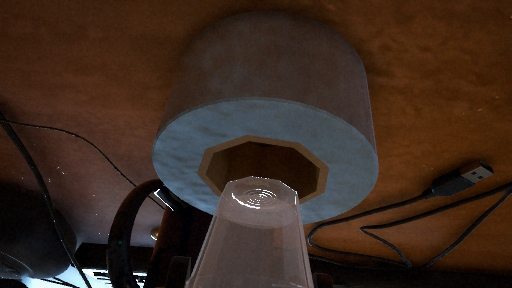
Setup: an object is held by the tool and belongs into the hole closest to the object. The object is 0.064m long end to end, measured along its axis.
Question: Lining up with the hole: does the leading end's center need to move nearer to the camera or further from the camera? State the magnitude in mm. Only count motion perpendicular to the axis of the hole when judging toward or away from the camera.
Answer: nearer, 11.8 mm
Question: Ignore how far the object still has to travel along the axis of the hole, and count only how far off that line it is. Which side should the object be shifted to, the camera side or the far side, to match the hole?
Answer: The camera side, 11.8 mm.
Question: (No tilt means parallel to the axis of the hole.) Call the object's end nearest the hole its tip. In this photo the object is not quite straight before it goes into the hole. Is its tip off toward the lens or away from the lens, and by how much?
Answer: Toward the lens, 2°
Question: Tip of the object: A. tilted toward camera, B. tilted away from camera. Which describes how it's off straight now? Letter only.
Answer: A
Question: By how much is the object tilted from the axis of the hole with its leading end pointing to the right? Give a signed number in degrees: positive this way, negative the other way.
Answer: 0
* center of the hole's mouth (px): (262, 177)
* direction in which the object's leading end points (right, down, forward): [0.09, -0.81, 0.58]
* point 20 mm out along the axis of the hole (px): (258, 221)
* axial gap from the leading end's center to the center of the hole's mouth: 1.8 mm
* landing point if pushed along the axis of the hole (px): (260, 191)
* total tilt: 2°
